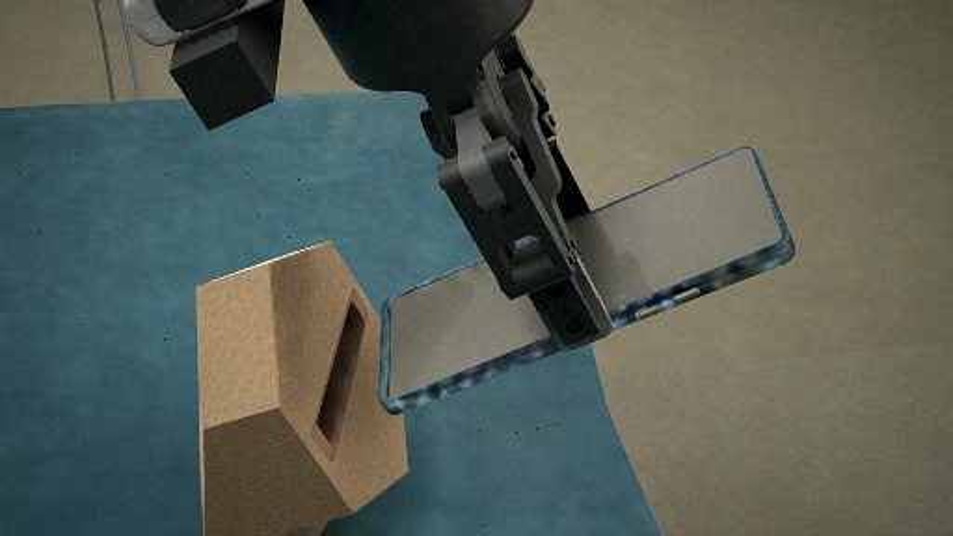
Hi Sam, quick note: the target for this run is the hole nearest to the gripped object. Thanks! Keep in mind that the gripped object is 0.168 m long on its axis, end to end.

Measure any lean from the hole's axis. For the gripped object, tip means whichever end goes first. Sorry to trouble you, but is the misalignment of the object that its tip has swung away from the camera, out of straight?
No
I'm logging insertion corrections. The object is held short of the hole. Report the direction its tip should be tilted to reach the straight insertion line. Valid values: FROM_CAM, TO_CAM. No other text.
FROM_CAM
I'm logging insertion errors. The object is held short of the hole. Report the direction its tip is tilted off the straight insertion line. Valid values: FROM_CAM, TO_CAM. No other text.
TO_CAM
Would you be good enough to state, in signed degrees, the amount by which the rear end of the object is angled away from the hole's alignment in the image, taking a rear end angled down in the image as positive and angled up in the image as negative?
-6°
